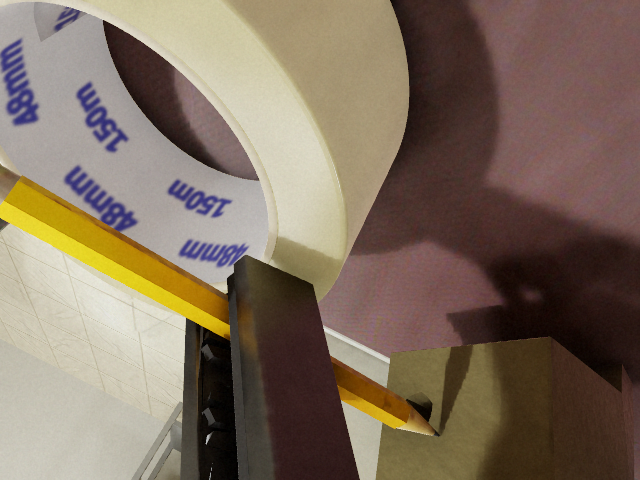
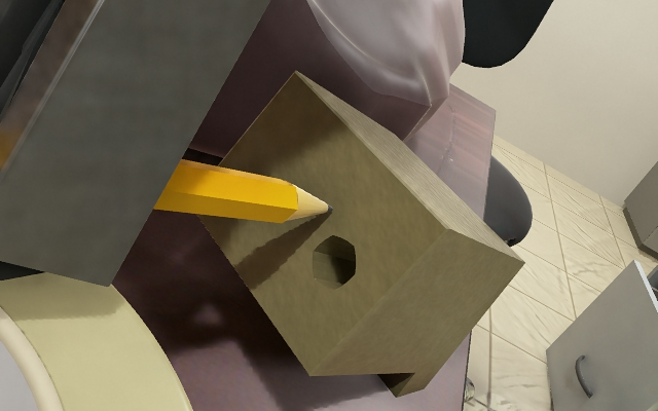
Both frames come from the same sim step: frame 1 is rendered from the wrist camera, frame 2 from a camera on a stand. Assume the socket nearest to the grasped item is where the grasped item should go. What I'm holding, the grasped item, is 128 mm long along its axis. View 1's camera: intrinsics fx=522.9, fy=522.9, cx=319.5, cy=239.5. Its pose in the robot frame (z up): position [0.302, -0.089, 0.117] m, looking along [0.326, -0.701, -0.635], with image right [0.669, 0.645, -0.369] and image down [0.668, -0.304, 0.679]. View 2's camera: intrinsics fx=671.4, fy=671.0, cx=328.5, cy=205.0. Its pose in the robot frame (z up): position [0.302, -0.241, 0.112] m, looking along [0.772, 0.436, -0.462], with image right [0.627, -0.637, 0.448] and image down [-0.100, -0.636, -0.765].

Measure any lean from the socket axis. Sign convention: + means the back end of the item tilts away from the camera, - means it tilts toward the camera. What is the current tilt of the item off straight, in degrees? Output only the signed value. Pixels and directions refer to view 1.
+4.9
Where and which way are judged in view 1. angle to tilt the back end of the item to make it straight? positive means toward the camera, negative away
+4.9°
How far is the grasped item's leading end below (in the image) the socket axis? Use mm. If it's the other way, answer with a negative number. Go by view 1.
4
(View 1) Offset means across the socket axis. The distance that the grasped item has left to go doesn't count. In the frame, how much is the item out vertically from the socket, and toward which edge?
4 mm, toward the bottom edge
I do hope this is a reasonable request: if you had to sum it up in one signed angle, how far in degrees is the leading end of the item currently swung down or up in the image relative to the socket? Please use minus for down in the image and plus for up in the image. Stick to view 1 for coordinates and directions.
-3.7°
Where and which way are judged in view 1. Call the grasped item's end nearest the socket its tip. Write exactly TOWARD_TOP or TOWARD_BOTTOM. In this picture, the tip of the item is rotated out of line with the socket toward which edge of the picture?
TOWARD_BOTTOM
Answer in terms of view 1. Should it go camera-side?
No.
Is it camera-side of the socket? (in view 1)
Yes.
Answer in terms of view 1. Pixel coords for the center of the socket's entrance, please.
(417, 410)
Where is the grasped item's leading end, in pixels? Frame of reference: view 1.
(438, 435)
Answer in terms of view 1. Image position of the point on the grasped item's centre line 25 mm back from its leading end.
(378, 401)
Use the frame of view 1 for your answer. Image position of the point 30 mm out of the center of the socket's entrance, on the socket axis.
(348, 378)
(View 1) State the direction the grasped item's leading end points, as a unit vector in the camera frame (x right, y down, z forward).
[0.71, 0.52, 0.48]
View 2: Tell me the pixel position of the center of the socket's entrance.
(333, 262)
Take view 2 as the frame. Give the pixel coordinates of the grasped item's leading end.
(332, 209)
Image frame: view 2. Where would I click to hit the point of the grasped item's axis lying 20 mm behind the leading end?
(270, 199)
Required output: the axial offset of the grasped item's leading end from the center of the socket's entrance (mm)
0
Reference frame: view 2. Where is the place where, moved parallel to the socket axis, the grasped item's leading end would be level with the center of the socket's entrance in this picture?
(332, 209)
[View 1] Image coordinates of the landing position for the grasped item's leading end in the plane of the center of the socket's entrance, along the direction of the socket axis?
(439, 435)
